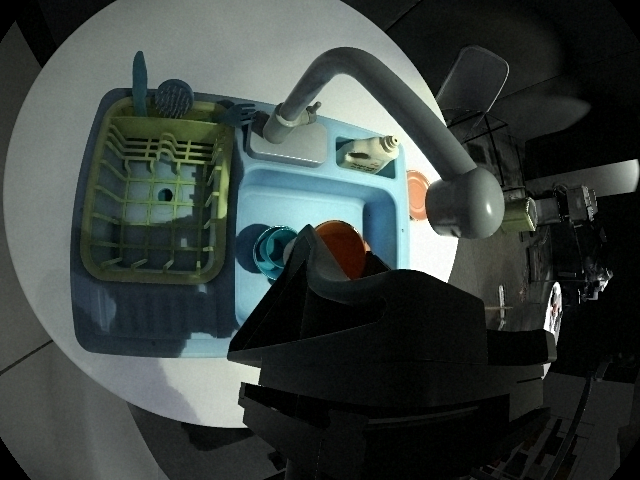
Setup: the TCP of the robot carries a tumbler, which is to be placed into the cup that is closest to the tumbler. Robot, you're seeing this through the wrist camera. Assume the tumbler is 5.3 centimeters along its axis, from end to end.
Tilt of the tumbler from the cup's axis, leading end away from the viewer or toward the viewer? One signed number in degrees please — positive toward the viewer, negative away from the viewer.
+0.5
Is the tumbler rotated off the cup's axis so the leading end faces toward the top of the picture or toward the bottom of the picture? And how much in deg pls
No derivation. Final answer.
0.6° down
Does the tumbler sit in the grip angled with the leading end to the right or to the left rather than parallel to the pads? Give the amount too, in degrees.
2.0° left
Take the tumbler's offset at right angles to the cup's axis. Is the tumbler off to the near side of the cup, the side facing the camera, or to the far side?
near
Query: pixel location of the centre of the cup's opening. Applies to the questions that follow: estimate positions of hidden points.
[285, 248]
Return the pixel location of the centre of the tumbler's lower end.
[301, 257]
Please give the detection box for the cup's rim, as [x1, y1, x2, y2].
[267, 229, 303, 267]
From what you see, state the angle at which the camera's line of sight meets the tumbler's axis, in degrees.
22.9
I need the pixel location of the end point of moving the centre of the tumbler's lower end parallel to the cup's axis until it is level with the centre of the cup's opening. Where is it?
[275, 257]
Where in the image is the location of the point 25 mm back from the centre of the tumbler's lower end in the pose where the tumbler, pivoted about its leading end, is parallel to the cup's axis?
[316, 257]
